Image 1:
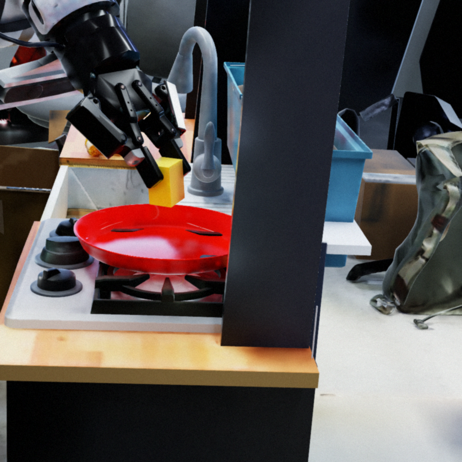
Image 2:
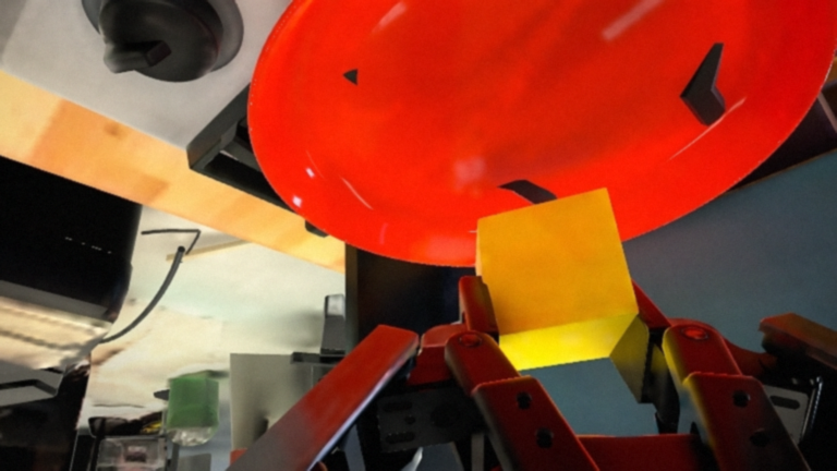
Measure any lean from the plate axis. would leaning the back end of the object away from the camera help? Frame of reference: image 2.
yes
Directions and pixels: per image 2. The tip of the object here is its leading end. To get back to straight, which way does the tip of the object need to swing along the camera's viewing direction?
Toward the camera
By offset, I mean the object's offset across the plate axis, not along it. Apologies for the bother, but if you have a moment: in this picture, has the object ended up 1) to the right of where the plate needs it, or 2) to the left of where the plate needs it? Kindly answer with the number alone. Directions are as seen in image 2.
2
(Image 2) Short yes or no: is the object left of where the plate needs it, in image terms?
Yes
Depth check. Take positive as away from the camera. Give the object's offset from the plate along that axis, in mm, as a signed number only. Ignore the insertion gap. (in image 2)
+1.5
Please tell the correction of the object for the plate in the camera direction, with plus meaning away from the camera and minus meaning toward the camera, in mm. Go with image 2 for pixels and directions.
-1.5 mm
